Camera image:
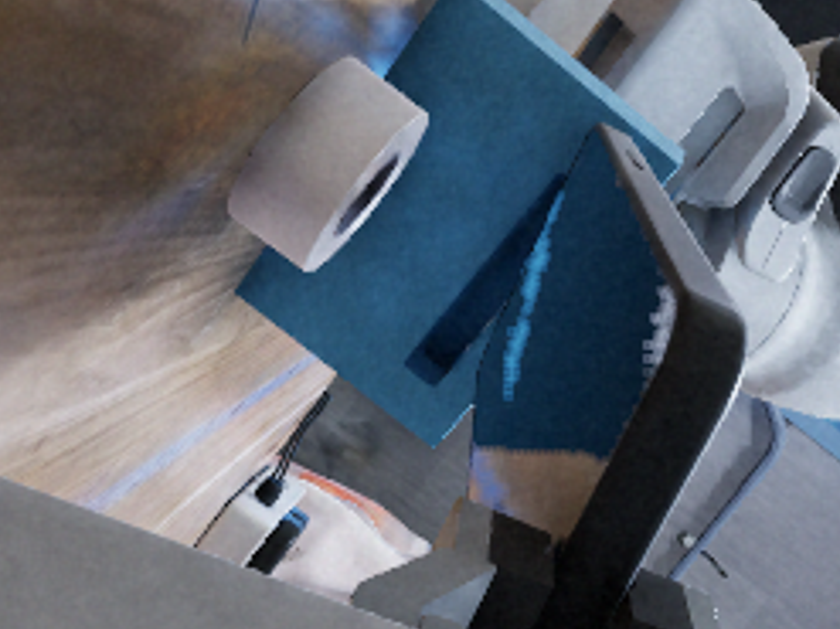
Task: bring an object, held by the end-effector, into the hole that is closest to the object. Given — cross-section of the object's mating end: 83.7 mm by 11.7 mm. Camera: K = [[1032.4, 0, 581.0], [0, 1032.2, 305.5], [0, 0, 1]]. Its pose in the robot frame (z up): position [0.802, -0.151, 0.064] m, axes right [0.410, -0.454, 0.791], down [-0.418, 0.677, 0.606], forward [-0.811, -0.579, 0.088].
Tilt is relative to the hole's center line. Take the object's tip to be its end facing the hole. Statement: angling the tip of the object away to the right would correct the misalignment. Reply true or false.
true
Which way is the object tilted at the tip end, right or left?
Left
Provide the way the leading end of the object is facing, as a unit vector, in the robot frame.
[-0.66, -0.74, -0.16]
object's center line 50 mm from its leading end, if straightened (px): (511, 313)
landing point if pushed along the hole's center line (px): (559, 239)
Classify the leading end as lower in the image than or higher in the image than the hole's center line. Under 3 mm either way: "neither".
higher
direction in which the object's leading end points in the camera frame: [-0.06, -0.32, 0.94]
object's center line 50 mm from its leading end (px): (557, 308)
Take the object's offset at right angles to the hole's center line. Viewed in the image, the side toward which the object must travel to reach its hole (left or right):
Left
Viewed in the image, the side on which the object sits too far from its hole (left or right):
Right
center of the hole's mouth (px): (493, 285)
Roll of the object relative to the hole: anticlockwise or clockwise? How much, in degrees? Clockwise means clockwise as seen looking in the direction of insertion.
anticlockwise, 13°
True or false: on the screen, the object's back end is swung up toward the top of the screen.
True
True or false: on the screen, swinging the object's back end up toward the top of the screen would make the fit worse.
True
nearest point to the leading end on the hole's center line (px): (482, 301)
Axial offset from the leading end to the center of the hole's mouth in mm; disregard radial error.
Unclear at this size: about 9 to 42 mm. A closer look would settle it.
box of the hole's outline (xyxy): [402, 170, 594, 389]
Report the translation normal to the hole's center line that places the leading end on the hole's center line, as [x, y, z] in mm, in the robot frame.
[-21.7, 13.8, -7.2]
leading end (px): (550, 253)
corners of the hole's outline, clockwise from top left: (559, 170), (594, 199), (434, 389), (402, 364)
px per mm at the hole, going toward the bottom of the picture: 3.0
